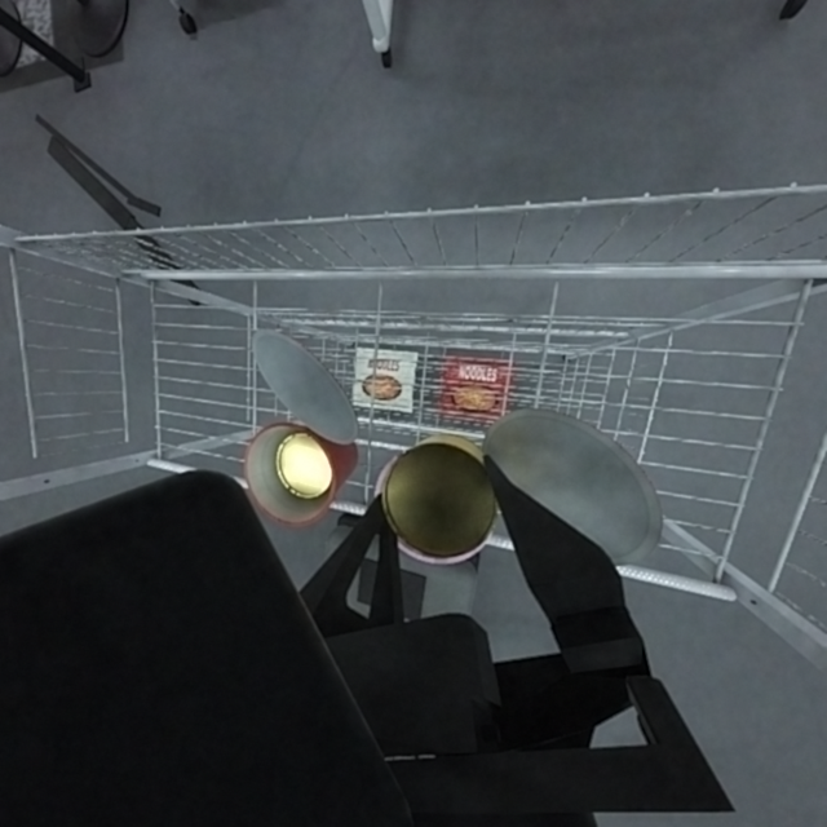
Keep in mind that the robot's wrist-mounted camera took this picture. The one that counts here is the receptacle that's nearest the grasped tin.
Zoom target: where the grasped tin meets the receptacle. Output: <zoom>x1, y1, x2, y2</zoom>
<zoom>320, 330, 670, 680</zoom>
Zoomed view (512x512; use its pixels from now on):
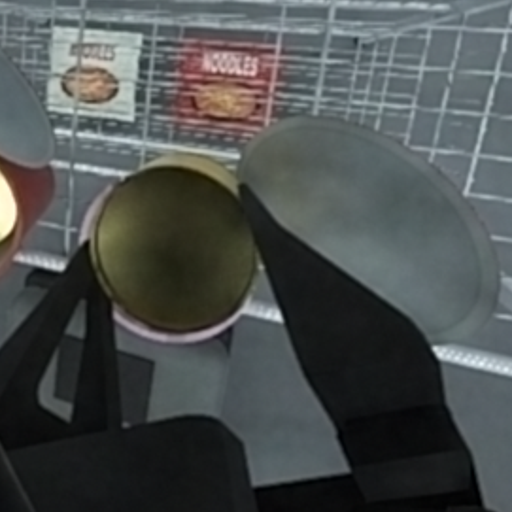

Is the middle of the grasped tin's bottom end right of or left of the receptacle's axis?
Right

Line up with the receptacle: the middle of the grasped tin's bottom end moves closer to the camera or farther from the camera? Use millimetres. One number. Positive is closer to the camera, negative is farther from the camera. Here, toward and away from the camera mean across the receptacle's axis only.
-31

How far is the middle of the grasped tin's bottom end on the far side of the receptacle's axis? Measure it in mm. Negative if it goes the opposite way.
-31

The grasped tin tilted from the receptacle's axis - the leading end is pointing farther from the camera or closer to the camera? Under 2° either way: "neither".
Farther

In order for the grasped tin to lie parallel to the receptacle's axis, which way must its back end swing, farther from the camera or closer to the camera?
Farther
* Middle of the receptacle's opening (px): [163, 257]
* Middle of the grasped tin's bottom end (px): [184, 218]
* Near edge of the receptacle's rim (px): [190, 182]
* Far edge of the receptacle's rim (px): [138, 326]
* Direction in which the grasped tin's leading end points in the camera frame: [0.25, -0.05, 0.97]
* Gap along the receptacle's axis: 16 mm
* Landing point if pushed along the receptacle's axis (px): [188, 206]
